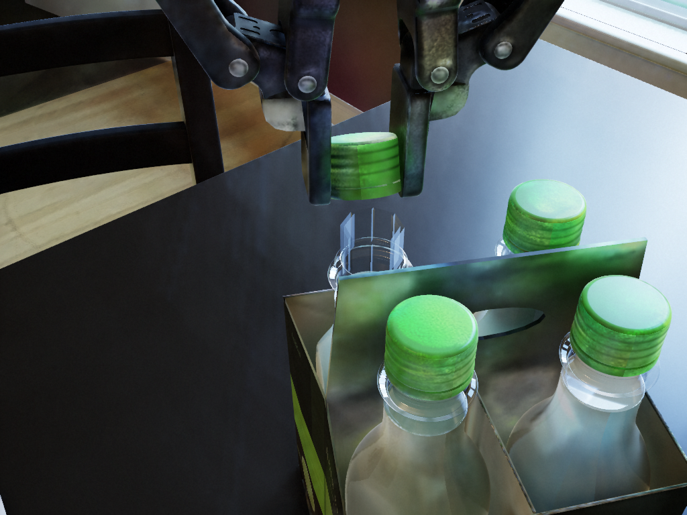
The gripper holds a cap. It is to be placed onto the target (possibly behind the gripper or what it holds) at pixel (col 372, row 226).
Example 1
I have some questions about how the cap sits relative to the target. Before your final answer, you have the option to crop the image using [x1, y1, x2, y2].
[230, 110, 430, 310]
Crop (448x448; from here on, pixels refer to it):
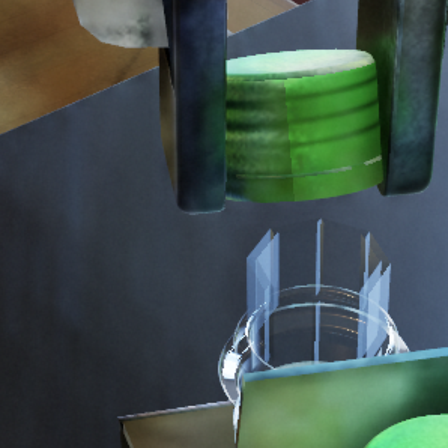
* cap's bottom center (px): (298, 183)
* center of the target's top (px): (318, 260)
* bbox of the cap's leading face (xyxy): [210, 164, 387, 203]
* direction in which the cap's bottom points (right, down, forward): [0.09, 0.96, 0.28]
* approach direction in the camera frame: [0.01, 0.77, 0.64]
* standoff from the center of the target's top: 8.0 mm
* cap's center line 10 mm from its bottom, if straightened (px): (299, 124)
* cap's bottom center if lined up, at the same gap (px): (319, 215)
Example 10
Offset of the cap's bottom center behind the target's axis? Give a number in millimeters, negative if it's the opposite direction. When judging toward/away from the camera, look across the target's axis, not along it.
7.9
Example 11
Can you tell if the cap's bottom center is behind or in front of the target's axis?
behind
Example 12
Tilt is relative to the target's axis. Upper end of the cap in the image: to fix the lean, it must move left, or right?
right
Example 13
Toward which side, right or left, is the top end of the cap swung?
left
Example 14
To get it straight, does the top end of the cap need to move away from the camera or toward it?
Toward
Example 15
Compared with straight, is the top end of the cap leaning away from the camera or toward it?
Away
